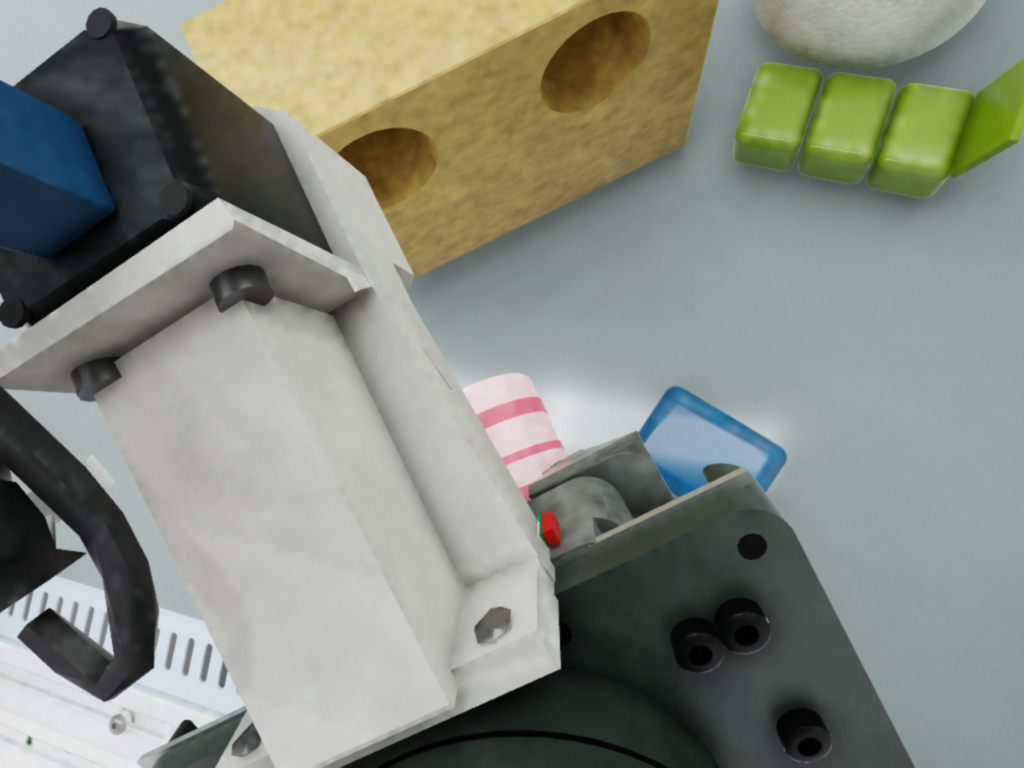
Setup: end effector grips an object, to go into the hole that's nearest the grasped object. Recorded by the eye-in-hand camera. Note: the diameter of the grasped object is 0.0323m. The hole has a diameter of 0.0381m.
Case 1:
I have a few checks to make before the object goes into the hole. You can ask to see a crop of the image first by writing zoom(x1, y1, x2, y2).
zoom(70, 70, 570, 570)
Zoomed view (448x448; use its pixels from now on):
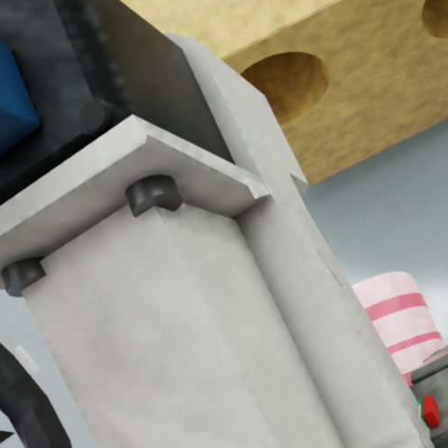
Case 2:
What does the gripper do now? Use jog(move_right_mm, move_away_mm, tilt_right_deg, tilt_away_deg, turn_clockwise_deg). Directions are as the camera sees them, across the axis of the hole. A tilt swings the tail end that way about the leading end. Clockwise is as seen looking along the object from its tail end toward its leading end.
jog(1.7, -1.7, 1, 1, 0)
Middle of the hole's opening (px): (279, 92)
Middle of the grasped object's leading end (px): (365, 292)
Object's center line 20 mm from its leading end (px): (390, 349)
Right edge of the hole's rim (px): (329, 70)
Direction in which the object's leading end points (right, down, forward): [-0.40, -0.88, 0.26]
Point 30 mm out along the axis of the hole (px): (311, 162)
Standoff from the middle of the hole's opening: 79 mm
